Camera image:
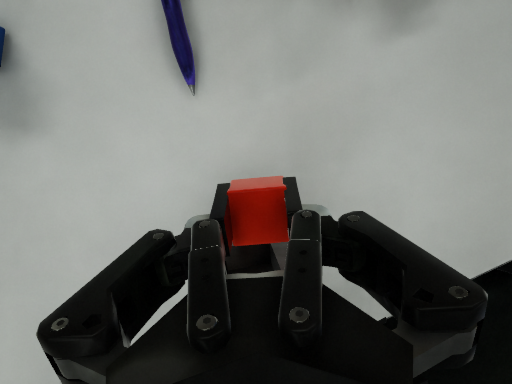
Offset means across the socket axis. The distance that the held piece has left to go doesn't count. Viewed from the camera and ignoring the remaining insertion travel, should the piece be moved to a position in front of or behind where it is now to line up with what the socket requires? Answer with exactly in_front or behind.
behind
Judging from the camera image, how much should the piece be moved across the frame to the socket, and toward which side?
11.3 mm toward the left
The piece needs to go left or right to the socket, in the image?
Left
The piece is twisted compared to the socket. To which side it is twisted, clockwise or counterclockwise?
Clockwise
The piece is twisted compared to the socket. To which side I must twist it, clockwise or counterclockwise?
Counterclockwise
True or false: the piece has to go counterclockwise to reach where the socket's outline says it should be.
True.
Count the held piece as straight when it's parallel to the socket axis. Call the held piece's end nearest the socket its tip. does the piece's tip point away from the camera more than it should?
no
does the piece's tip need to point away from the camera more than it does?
yes
